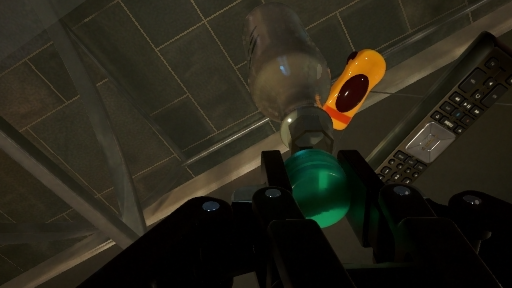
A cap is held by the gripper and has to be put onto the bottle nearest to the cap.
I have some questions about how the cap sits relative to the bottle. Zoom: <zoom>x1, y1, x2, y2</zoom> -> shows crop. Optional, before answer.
<zoom>230, 40, 410, 220</zoom>
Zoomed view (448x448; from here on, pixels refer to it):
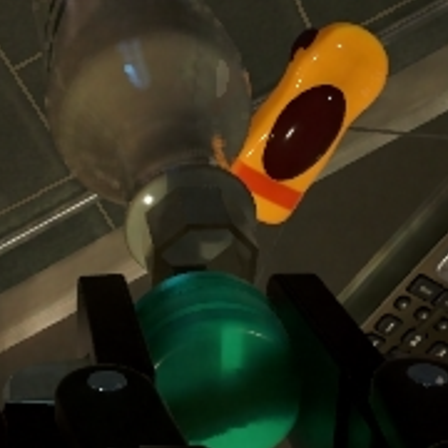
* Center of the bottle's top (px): (205, 268)
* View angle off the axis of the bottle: 36 deg
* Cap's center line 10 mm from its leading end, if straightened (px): (211, 383)
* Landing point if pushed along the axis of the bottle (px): (169, 241)
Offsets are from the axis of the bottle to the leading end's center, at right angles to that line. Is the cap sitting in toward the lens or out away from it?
in
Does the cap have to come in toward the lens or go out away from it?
out
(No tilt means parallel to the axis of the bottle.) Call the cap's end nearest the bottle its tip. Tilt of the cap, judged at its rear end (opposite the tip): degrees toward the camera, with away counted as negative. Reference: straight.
8°
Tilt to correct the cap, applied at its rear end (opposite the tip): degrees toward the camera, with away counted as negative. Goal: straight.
-8°
